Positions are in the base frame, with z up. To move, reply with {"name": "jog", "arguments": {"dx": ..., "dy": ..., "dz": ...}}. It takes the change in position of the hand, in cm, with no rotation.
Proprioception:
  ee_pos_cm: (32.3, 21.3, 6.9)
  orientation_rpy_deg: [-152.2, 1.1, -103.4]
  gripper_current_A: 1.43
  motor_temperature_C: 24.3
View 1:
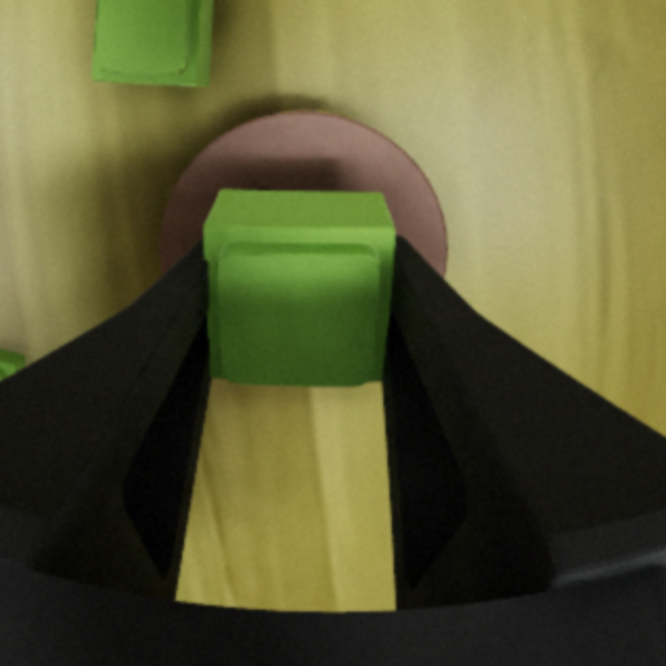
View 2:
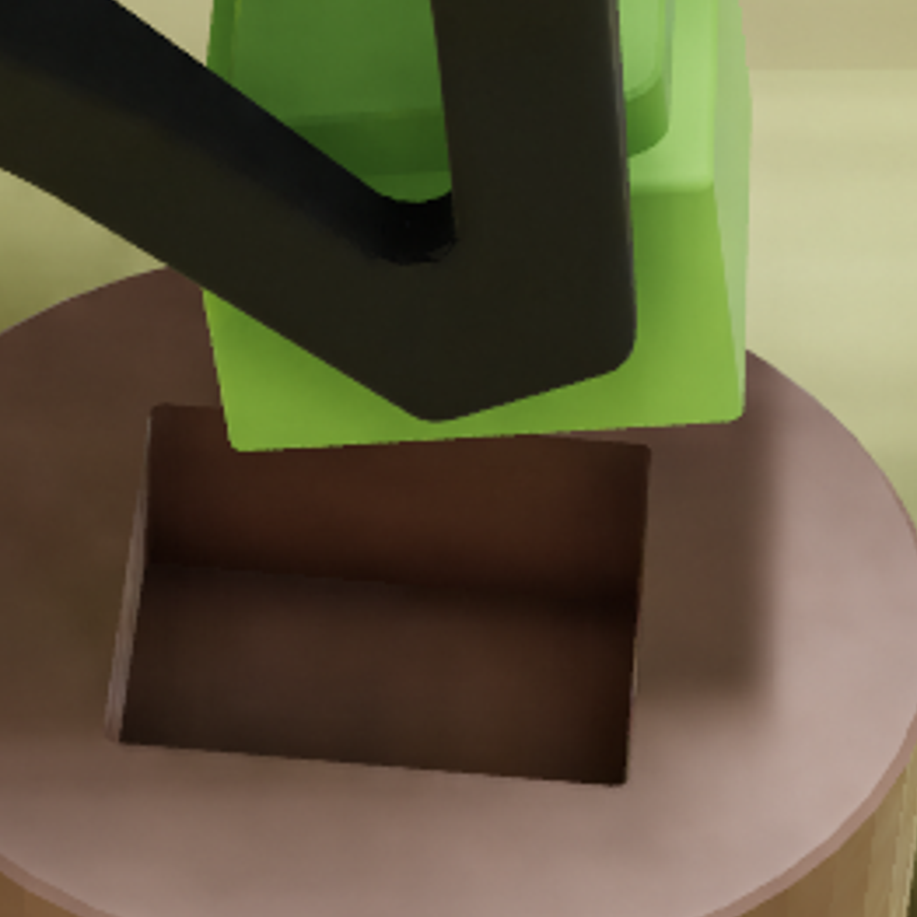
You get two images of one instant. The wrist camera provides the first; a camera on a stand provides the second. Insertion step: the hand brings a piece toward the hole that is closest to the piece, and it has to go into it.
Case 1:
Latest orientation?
[-152.2, 1.1, -103.4]
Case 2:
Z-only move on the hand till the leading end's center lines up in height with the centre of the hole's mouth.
{"name": "jog", "arguments": {"dx": 0.0, "dy": 0.0, "dz": -2.7}}
